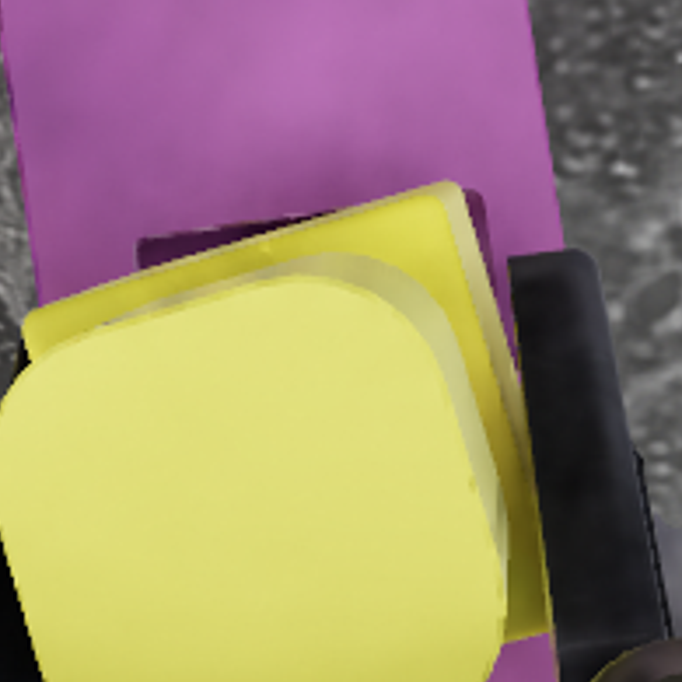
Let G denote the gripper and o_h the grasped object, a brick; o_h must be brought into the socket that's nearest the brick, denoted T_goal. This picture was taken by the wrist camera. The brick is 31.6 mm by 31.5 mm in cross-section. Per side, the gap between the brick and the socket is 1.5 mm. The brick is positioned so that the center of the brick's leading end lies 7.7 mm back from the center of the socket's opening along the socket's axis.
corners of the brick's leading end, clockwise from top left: [131, 273], [457, 176], [557, 510], [229, 597]
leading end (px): [341, 390]
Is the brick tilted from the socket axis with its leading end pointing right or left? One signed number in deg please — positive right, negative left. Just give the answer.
12
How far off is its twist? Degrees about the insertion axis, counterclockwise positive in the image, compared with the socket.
+8
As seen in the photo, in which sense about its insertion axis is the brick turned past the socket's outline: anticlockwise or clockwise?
anticlockwise
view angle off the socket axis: 7 deg
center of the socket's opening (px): [332, 389]
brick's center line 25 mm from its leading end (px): [308, 437]
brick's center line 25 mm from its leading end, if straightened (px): [373, 415]
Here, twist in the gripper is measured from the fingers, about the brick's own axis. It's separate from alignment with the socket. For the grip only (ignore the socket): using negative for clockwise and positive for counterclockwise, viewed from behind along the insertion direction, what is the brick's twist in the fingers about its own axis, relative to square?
9°
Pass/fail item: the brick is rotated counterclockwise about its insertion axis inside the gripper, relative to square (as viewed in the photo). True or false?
True
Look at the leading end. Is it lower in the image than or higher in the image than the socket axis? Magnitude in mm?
0.6 mm higher
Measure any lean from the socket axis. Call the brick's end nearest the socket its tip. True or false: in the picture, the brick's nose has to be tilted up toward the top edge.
False
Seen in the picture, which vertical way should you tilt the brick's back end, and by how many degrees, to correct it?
Up, 4°
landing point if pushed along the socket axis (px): [333, 383]
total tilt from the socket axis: 12 deg
